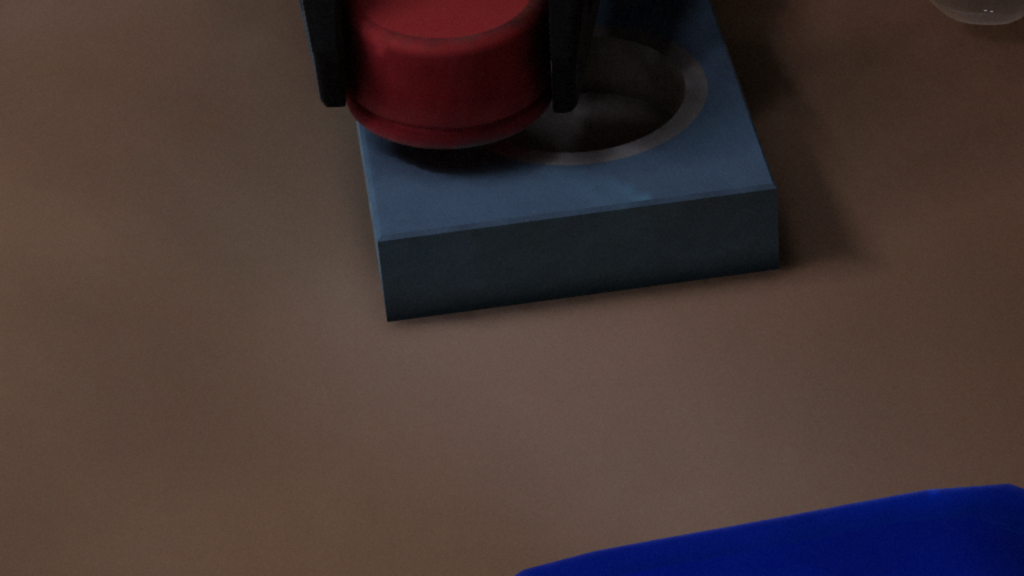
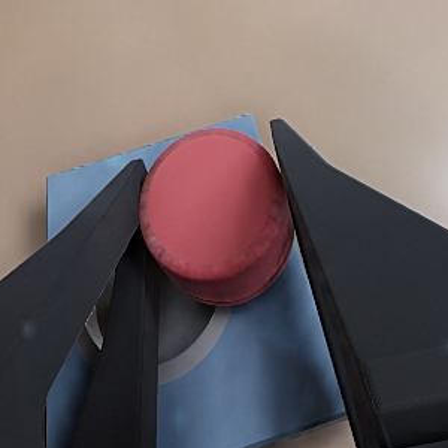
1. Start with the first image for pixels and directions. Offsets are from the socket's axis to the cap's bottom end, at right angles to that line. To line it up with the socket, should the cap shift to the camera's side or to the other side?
the other side

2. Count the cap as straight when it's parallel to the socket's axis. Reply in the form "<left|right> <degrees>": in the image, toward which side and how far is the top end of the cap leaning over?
right 2

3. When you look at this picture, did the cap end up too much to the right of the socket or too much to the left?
left

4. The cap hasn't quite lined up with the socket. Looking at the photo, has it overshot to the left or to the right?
It has overshot to the left.

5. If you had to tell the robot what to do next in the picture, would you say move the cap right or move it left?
I'd say move it right.
